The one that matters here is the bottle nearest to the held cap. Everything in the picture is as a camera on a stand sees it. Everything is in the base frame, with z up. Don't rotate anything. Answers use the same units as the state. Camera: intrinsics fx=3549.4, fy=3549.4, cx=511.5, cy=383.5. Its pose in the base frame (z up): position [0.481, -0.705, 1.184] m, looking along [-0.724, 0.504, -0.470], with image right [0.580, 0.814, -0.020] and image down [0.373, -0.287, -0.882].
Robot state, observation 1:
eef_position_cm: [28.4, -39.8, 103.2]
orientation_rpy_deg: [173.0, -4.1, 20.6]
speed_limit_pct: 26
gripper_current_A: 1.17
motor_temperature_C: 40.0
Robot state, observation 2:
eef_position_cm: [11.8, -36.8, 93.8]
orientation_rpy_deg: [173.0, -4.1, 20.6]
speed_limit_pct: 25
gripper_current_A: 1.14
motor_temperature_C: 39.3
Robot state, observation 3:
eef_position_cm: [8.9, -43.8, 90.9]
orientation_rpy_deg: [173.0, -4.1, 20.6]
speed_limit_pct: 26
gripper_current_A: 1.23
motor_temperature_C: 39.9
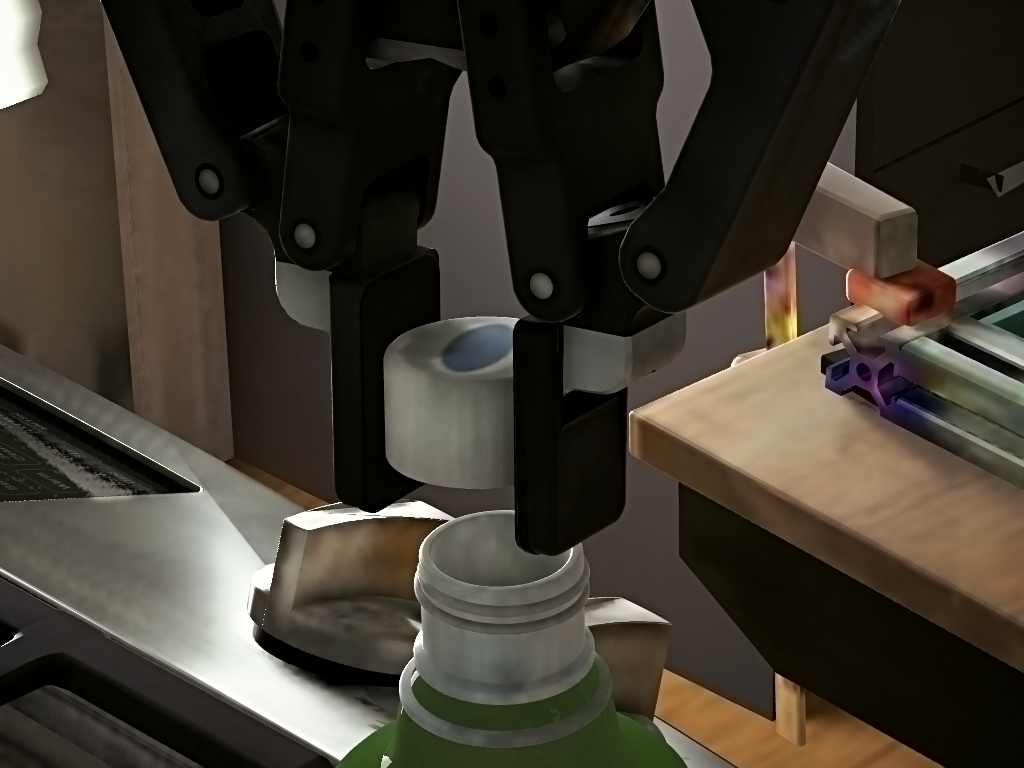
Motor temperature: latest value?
39.9 C
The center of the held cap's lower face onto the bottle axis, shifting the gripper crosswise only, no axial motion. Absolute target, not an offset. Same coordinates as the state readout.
[9.0, -43.6, 90.9]
